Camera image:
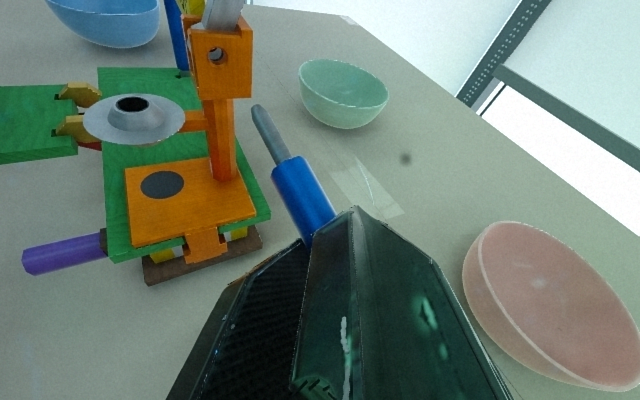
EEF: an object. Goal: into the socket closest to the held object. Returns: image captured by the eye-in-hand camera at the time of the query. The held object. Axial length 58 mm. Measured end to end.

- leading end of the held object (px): [255, 107]
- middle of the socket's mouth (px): [217, 57]
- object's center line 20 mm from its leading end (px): [281, 156]
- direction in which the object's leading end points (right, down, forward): [-0.47, -0.86, 0.20]
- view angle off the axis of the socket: 27 degrees
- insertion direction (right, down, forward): [-0.45, -0.76, 0.47]
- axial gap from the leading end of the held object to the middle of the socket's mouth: 33.7 mm
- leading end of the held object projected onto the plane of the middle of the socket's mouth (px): [228, 58]
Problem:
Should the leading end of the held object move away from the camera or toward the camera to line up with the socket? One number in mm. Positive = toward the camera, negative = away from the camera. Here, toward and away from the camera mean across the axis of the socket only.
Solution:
2.0
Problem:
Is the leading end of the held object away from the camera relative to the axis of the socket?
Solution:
yes
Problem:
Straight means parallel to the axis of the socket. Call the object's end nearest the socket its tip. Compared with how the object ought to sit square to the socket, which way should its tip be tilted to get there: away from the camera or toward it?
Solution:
Away from the camera
